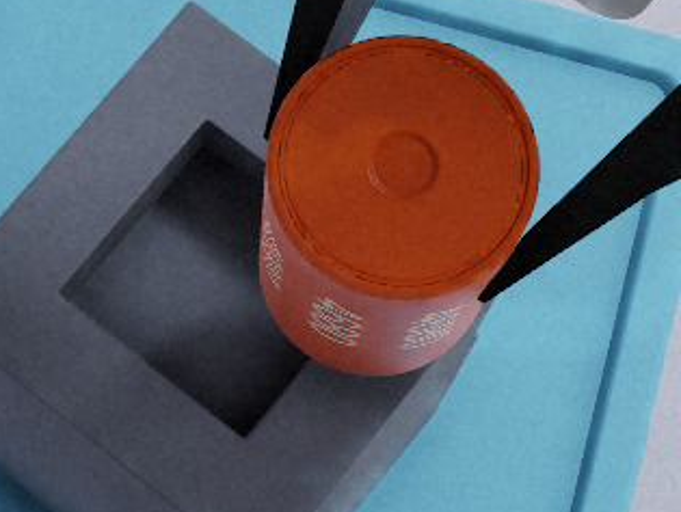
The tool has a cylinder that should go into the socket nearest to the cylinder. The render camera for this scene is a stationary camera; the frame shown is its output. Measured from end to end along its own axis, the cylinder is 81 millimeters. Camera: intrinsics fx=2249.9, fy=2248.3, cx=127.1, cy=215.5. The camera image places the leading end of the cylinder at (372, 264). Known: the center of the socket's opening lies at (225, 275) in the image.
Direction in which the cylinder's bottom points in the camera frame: [0.04, 0.23, 0.97]
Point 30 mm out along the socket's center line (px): (232, 230)
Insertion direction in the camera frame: [0.00, 0.32, 0.95]
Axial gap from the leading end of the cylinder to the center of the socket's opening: 10.9 mm
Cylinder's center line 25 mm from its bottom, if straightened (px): (386, 226)
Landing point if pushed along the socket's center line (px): (366, 280)
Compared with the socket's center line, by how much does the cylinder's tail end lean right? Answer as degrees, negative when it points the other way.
-1.2
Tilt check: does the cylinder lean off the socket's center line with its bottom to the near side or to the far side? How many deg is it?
Far side, 5.5 degrees
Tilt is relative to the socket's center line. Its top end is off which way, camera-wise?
Toward the camera.
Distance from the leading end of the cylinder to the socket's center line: 29.6 mm
